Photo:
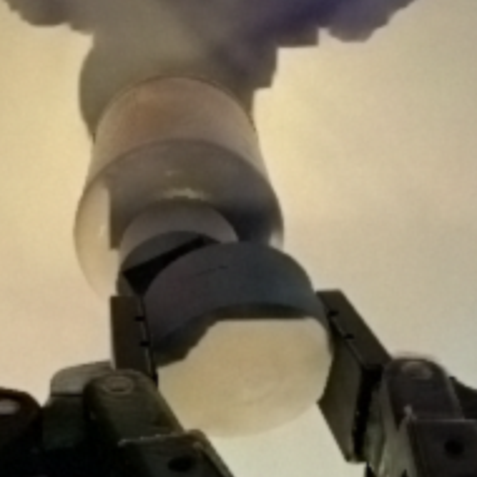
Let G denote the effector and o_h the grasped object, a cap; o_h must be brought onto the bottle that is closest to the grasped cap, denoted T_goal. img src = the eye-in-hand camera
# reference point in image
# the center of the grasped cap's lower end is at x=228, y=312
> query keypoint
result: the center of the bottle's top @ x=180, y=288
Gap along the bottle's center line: 19.0 mm
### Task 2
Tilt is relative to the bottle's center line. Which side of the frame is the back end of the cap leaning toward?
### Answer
Right
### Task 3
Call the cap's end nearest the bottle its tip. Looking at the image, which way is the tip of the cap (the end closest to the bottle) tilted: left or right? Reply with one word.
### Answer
left
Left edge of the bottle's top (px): x=115, y=293
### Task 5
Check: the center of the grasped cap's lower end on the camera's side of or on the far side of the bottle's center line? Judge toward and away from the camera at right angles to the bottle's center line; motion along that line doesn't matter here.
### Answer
Camera's side
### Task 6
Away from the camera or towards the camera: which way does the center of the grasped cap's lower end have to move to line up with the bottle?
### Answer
Away
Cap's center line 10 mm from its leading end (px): x=235, y=345
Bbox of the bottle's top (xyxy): [116, 230, 245, 342]
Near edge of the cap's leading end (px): x=226, y=242
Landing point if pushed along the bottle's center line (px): x=222, y=269
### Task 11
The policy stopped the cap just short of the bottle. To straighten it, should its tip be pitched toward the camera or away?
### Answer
Its tip should be pitched away from the camera.
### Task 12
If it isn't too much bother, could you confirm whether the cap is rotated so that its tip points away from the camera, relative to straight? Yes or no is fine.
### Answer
No
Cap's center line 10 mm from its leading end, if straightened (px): x=231, y=339
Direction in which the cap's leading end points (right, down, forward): [0.01, -0.64, 0.77]
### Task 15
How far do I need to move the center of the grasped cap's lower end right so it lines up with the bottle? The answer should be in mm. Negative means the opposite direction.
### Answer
-10.4
